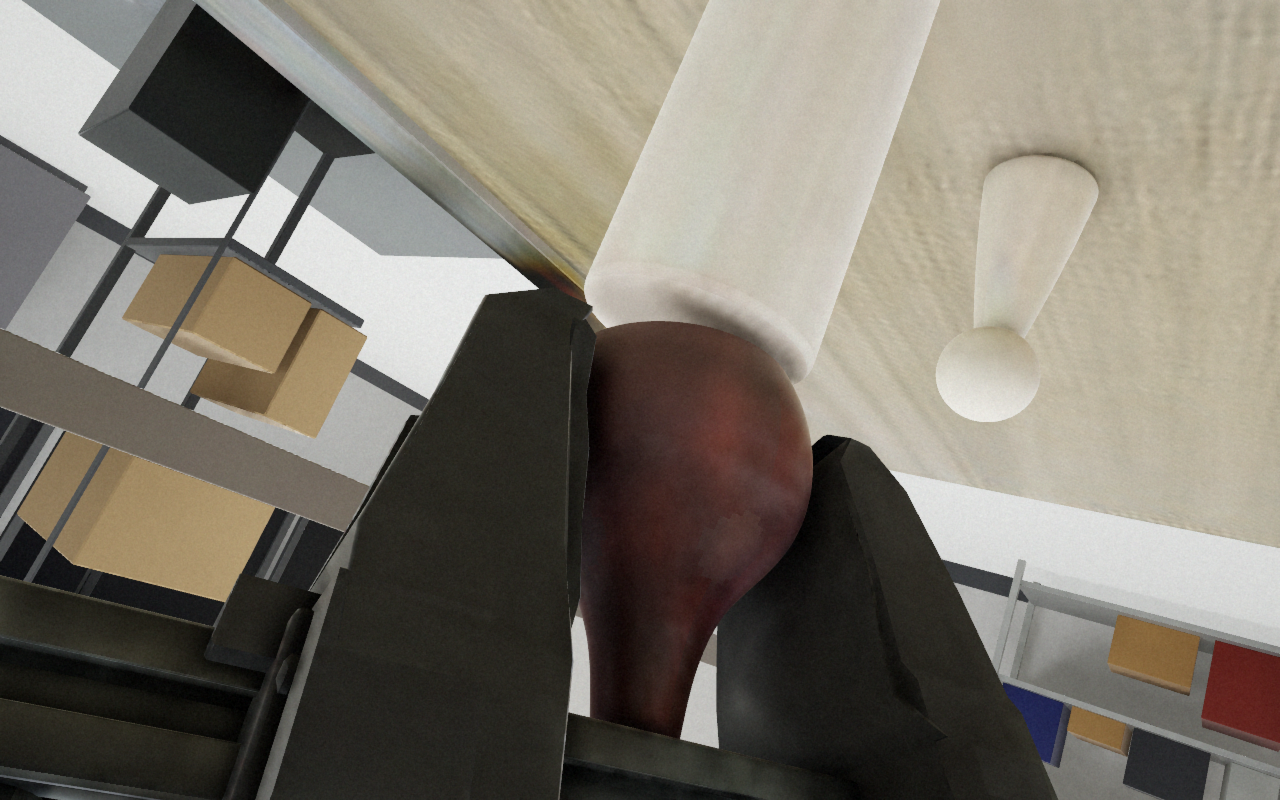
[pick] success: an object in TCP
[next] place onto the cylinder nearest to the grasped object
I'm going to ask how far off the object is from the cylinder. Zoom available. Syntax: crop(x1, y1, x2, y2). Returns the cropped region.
crop(250, 80, 970, 800)
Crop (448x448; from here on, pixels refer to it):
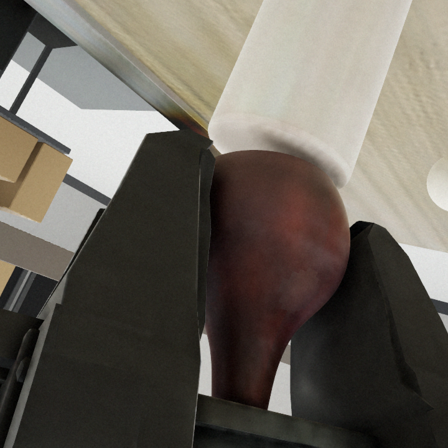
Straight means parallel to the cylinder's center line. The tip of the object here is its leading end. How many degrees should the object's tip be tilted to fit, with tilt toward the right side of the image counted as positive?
12°
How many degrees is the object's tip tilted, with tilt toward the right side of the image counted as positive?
-12°
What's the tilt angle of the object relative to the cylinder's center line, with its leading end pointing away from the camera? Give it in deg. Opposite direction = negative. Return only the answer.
18
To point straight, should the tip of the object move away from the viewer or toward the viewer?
toward
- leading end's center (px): (263, 195)
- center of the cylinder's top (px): (275, 161)
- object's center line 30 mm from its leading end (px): (245, 354)
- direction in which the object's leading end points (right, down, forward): [0.12, -0.84, 0.53]
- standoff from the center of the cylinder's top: 7.3 mm
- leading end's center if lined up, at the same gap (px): (262, 195)
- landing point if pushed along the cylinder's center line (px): (276, 161)
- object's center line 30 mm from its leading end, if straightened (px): (203, 348)
